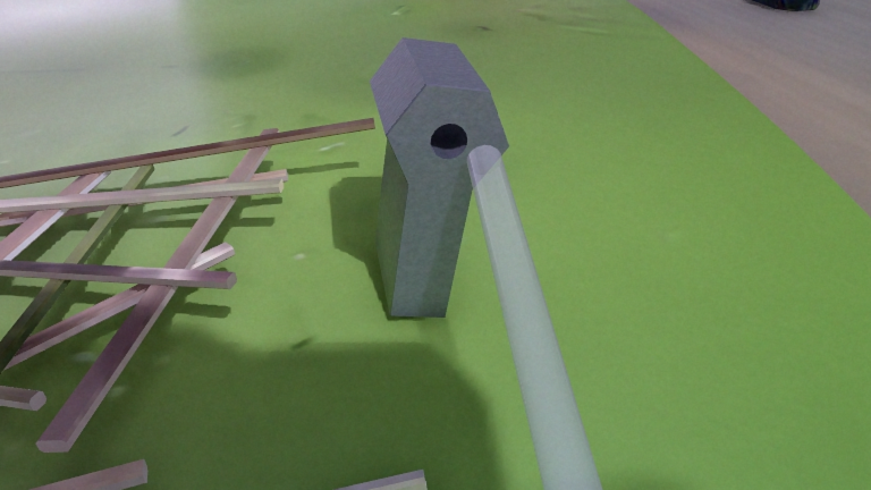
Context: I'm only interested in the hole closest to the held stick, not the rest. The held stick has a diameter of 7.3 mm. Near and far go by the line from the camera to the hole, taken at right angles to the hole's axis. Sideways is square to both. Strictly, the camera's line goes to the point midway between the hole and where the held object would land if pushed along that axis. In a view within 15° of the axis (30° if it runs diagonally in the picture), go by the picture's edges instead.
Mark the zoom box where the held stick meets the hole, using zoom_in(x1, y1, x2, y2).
zoom_in(380, 100, 550, 270)
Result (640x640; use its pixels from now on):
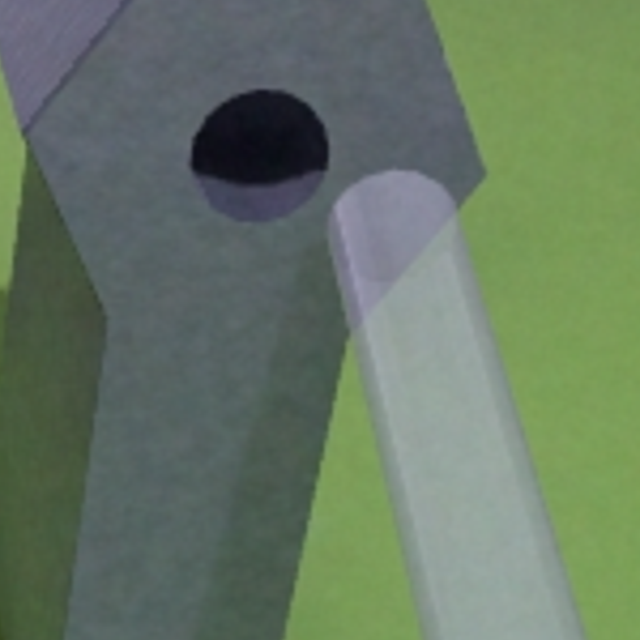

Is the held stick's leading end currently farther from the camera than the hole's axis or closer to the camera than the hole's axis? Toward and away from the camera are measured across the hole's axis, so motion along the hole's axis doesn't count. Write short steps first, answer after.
Leading end at (392, 226), hole at (260, 157)
Gap along the axis ≈ 4.1 mm
Pushed straight in, it lands at (376, 198)
Its miss has a component of 91.7 px farther from the camera
Scale that way ≈ 16.12 px/mm
Offset = 91.7 / 16.12 = 5.7 mm
So: farther

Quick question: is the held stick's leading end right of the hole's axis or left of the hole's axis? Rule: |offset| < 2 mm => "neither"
right

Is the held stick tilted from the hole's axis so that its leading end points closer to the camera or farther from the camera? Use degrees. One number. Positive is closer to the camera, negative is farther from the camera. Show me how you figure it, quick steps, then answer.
If it were straight, the held stick would be seen about 27° from end-on
It's seen about 34° from end-on
Its back end leans 34 - 27 = 7° farther from the camera, so its leading end points closer to the camera
So: 7

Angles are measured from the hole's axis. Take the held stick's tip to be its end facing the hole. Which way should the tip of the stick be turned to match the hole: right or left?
Left

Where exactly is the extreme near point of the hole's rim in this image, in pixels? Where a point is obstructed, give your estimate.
(228, 98)

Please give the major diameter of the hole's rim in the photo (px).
144 px

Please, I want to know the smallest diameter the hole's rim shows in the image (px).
129 px

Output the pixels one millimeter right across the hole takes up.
17.9

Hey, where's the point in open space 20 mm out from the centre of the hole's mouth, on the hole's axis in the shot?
(332, 305)

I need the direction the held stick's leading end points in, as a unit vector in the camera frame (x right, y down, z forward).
[-0.10, -0.64, 0.77]

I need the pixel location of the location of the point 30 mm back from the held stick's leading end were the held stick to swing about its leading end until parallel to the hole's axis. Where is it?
(534, 479)

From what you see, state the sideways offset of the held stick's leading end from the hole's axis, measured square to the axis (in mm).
7.4 mm
